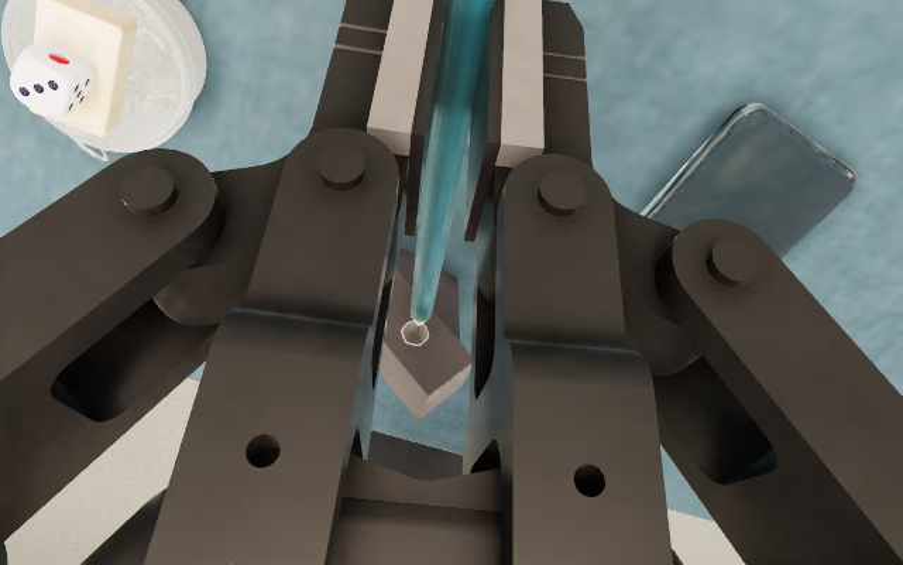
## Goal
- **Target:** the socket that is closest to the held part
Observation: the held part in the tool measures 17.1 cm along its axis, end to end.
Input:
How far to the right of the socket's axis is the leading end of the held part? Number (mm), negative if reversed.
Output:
0.5
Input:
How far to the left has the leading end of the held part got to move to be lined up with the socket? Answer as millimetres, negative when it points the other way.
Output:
0.5
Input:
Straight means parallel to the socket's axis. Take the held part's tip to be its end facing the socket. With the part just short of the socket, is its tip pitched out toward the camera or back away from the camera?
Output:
Back away from the camera
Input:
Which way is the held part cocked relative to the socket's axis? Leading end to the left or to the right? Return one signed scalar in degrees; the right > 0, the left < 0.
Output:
2
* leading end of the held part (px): (418, 326)
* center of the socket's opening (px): (415, 333)
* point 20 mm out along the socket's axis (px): (422, 308)
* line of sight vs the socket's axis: 26 degrees
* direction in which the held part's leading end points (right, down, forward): [-0.10, 0.37, 0.92]
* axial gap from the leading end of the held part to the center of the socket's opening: 5.8 mm
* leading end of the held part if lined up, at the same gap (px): (417, 326)
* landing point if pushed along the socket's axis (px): (416, 333)
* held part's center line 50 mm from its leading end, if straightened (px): (440, 252)
